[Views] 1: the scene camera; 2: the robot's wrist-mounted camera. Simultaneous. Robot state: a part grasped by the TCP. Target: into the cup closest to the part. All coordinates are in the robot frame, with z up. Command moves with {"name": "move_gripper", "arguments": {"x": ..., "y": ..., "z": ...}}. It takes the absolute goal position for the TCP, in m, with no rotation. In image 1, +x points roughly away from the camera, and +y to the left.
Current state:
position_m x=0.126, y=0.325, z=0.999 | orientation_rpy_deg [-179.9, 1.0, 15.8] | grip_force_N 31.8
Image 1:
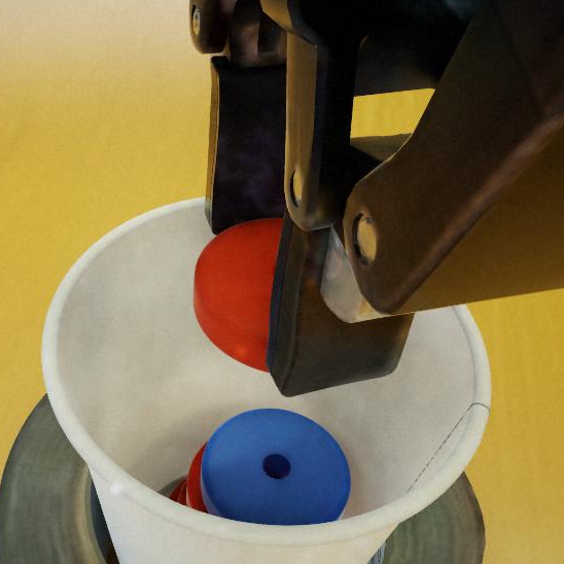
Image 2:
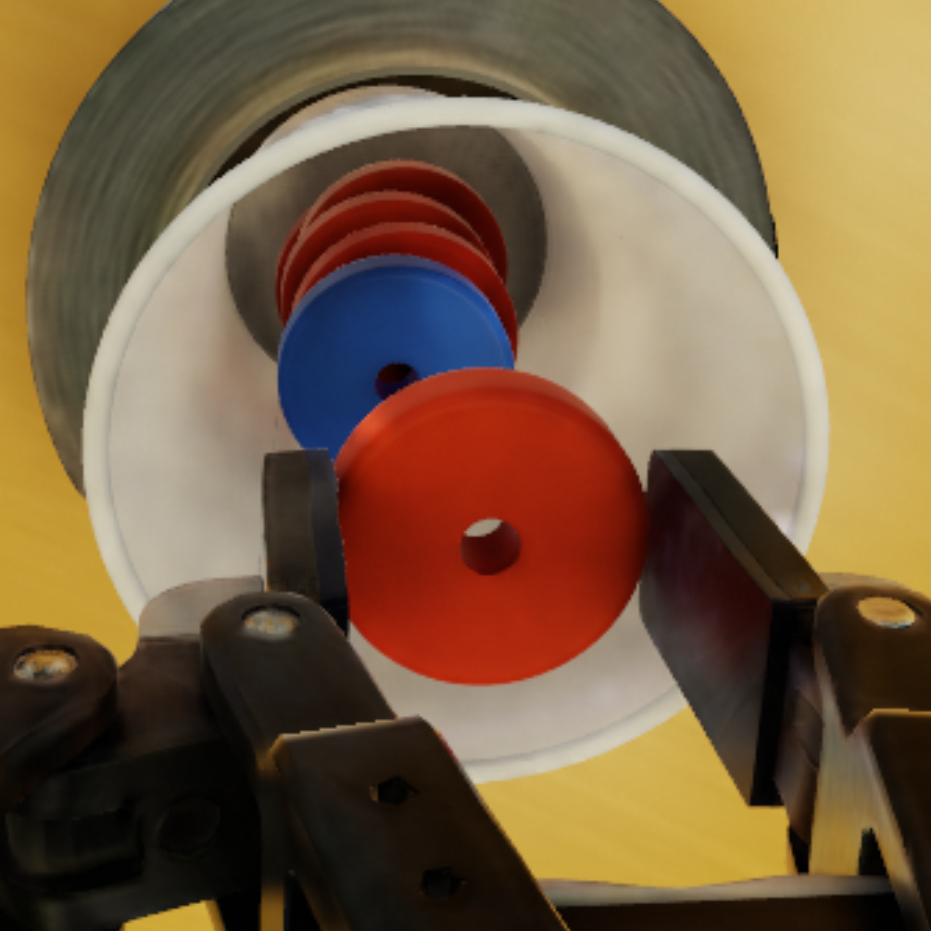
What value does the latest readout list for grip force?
31.8 N
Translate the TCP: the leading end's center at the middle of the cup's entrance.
{"name": "move_gripper", "arguments": {"x": 0.123, "y": 0.328, "z": 0.996}}
